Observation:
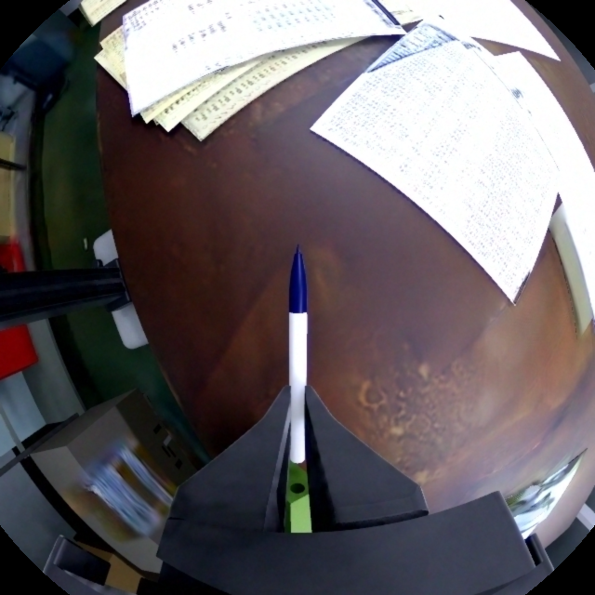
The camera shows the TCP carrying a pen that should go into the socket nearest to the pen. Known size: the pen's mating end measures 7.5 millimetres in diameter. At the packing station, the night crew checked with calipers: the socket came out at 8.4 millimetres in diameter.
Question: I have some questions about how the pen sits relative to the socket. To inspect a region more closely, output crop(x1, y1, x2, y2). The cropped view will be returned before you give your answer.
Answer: crop(240, 400, 360, 520)
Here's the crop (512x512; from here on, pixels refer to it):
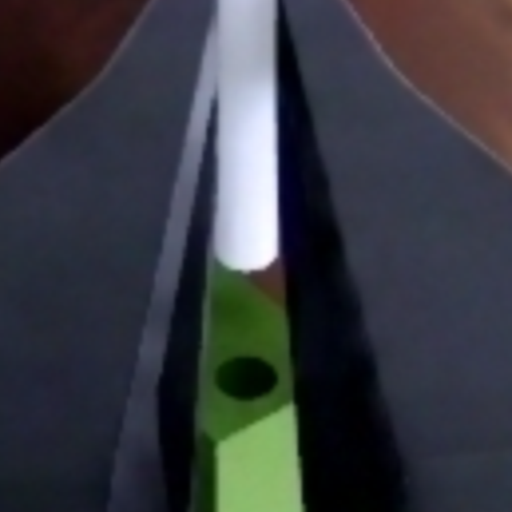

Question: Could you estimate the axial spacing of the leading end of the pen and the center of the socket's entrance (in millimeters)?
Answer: 23.5

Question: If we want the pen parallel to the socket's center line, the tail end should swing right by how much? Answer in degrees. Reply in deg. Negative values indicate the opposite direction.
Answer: 0.3

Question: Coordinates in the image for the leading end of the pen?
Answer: (246, 250)

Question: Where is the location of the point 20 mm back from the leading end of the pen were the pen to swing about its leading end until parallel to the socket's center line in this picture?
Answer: (247, 127)

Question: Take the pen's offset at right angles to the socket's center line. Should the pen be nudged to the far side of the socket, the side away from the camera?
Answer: No

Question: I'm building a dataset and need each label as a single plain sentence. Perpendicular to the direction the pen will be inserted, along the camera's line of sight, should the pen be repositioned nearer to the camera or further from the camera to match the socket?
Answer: It should be repositioned nearer to the camera.

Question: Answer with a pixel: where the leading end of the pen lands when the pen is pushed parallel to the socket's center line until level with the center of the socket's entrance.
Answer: (245, 369)

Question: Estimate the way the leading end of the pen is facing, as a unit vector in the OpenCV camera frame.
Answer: [0.00, 0.99, 0.13]

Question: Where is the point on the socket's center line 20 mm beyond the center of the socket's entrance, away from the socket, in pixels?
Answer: (246, 278)

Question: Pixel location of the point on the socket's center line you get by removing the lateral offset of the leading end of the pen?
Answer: (247, 259)

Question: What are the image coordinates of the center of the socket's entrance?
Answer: (245, 377)

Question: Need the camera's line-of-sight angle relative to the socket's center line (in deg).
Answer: 41.0

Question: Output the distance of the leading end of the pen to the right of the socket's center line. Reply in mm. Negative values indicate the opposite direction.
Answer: -0.1
